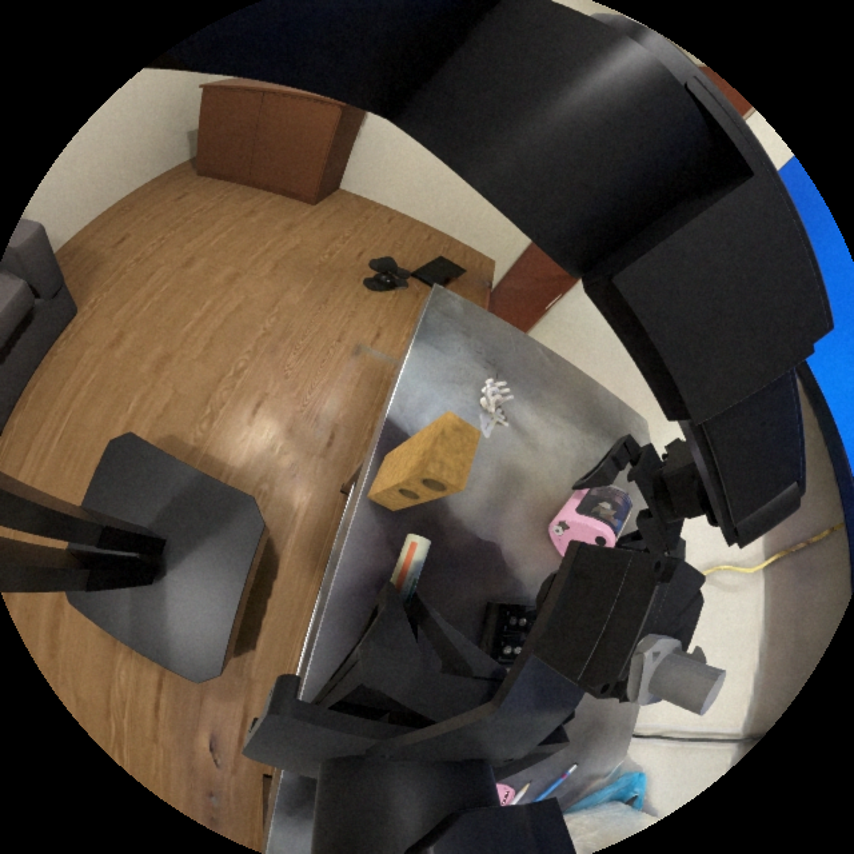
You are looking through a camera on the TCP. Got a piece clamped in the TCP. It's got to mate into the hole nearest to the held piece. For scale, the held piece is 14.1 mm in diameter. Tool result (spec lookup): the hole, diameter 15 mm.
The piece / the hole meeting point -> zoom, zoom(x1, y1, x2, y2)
zoom(350, 450, 540, 640)
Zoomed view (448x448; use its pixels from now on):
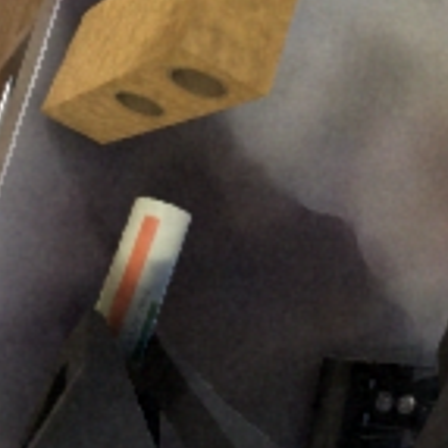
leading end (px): [164, 206]
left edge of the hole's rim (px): [170, 73]
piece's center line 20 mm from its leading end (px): [137, 280]
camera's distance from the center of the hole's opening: 19.6 cm
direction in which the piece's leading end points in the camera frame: [0.31, -0.78, 0.54]
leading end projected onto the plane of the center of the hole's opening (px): [207, 86]

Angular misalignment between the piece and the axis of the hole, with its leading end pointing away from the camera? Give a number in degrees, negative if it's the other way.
1

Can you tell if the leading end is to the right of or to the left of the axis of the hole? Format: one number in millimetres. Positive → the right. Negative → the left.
3
